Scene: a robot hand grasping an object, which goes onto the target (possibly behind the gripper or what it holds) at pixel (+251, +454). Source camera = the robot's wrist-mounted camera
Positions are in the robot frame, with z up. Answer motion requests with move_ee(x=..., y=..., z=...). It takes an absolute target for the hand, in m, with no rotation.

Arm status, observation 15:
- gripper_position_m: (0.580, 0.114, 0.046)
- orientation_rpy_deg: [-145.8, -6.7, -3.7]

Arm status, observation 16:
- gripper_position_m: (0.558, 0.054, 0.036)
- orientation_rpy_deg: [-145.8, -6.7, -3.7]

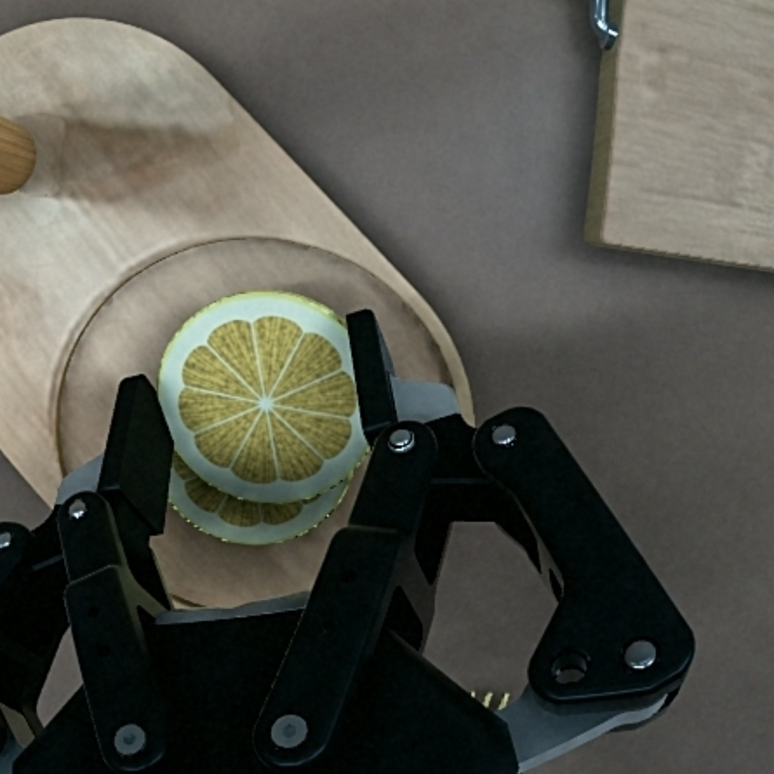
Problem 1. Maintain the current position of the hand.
move_ee(x=0.558, y=0.054, z=0.036)

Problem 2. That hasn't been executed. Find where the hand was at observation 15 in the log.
(0.580, 0.114, 0.046)
